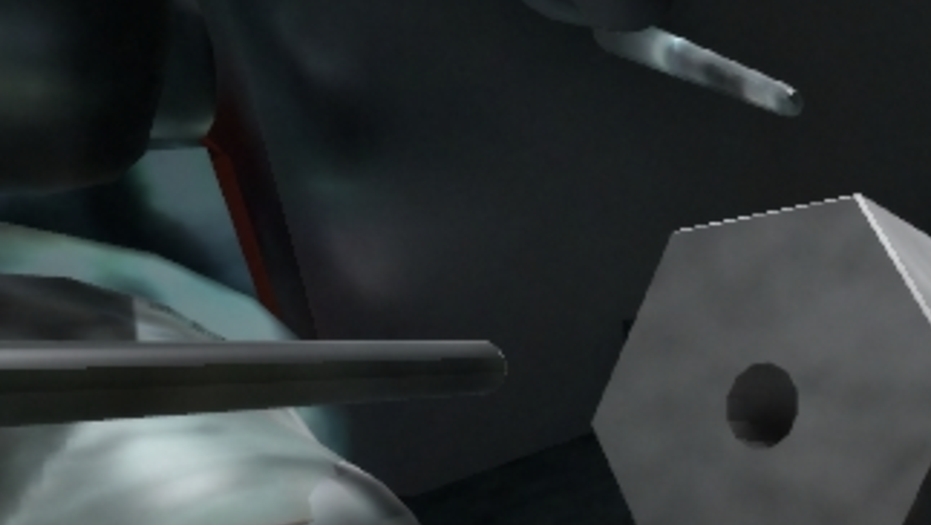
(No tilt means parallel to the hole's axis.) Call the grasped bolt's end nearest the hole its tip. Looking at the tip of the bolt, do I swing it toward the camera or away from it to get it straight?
Toward

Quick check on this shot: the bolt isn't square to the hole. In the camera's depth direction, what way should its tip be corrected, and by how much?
Toward the camera, 4°

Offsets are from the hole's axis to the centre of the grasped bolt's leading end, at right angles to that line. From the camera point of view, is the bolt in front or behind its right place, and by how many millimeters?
Behind, 11.2 mm

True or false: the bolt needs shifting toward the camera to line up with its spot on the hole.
True

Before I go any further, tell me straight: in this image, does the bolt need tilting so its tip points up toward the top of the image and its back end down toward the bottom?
No

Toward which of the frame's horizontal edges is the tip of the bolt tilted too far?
Toward the top edge
